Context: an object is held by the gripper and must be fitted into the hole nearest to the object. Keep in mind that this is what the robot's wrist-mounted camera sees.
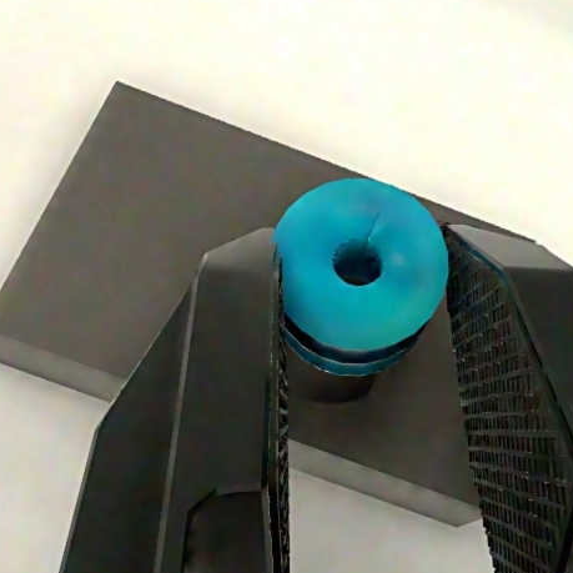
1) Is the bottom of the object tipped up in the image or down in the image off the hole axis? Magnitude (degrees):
7° up
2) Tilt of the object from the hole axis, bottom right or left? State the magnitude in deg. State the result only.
12° right
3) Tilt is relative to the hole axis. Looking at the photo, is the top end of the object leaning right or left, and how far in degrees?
Left, 12°
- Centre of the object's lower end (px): (350, 299)
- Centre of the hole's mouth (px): (327, 332)
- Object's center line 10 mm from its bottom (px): (355, 277)
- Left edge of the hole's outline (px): (256, 326)
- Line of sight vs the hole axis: 25°
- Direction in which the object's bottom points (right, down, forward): [0.00, 0.35, 0.94]
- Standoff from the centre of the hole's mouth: 12.8 mm
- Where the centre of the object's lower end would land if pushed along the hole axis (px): (327, 332)
